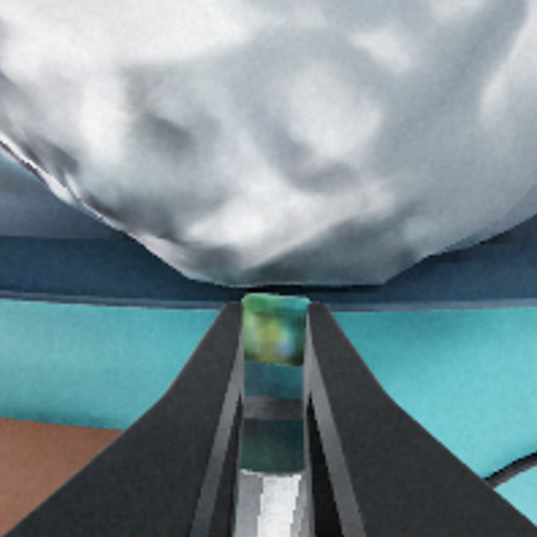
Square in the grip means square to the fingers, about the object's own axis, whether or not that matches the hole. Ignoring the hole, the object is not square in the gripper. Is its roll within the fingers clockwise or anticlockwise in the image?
Clockwise

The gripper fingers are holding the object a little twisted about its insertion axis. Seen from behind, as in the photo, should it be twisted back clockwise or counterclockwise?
Counterclockwise

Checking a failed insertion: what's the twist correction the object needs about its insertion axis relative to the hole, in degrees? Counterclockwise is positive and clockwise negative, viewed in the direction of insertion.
6°

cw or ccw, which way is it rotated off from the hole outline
cw

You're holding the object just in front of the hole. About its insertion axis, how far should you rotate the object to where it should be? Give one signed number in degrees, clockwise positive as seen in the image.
-6°
